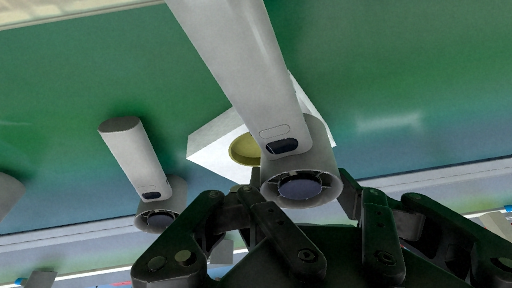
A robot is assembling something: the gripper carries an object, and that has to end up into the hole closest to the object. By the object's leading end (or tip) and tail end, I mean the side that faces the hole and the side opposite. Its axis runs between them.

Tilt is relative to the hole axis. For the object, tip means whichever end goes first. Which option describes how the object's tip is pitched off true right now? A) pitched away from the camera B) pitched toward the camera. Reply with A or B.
A
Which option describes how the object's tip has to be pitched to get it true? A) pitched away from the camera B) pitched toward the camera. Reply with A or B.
B
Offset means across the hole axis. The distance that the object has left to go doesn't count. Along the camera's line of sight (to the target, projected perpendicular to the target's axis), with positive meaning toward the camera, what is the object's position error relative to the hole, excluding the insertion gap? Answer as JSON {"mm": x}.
{"mm": 22.7}
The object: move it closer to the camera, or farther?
Farther
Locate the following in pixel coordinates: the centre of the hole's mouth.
(259,150)
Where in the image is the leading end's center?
(293,136)
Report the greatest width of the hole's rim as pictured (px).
58 px
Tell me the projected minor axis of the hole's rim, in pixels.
34 px
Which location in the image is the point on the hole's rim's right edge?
(288,143)
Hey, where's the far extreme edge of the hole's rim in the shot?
(264,164)
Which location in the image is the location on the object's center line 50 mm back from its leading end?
(299,187)
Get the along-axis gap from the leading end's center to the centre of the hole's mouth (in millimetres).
8.9 mm
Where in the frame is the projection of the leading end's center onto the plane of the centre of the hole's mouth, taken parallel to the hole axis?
(290,128)
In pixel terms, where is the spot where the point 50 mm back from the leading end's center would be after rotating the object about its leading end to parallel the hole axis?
(308,188)
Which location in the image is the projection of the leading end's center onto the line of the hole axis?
(261,157)
